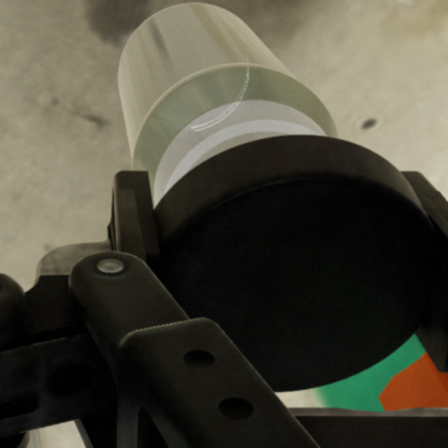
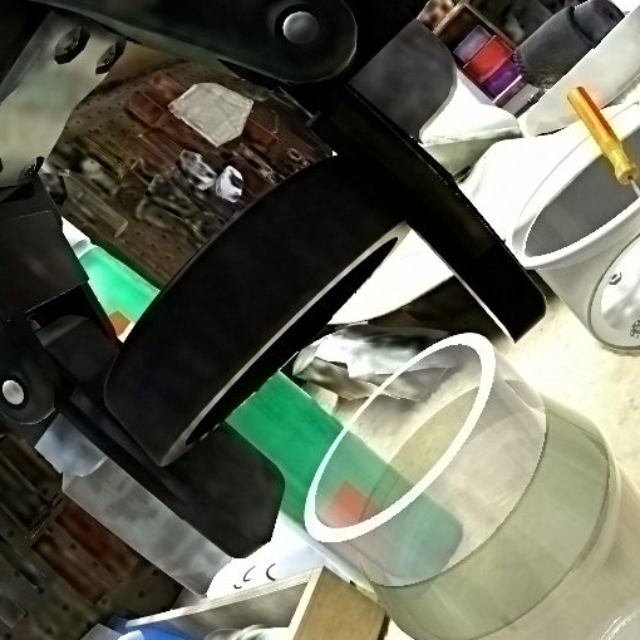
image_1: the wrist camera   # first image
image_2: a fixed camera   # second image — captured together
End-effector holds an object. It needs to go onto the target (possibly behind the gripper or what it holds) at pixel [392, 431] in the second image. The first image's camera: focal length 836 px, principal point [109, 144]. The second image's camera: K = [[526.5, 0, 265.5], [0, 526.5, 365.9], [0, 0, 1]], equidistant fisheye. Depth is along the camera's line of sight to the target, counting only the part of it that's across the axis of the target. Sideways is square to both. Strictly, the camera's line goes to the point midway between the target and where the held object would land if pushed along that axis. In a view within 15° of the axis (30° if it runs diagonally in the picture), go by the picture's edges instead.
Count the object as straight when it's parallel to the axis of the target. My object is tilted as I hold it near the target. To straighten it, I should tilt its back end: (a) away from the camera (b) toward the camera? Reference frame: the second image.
b
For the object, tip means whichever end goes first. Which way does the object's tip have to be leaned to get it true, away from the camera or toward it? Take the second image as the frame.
Away
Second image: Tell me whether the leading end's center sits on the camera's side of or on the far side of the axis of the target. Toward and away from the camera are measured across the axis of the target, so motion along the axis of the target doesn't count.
camera's side
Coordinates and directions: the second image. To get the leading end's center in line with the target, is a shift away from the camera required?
yes
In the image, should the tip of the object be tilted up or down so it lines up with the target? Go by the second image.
up
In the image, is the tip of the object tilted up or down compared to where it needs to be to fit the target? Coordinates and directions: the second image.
down
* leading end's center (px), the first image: [279, 250]
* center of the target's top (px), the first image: [259, 213]
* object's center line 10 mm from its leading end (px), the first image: [292, 290]
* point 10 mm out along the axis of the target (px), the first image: [270, 236]
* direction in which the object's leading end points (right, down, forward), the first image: [-0.03, -0.56, 0.83]
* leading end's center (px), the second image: [293, 343]
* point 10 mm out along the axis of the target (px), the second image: [346, 390]
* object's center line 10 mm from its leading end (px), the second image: [244, 293]
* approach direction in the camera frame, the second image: [0.75, 0.65, 0.13]
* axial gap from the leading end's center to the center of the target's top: 20.9 mm
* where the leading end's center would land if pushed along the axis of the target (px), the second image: [398, 435]
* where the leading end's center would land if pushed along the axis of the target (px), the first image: [255, 201]
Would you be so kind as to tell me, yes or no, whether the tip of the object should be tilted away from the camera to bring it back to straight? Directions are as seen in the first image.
Yes
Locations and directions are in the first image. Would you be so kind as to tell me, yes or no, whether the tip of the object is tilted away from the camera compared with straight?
No
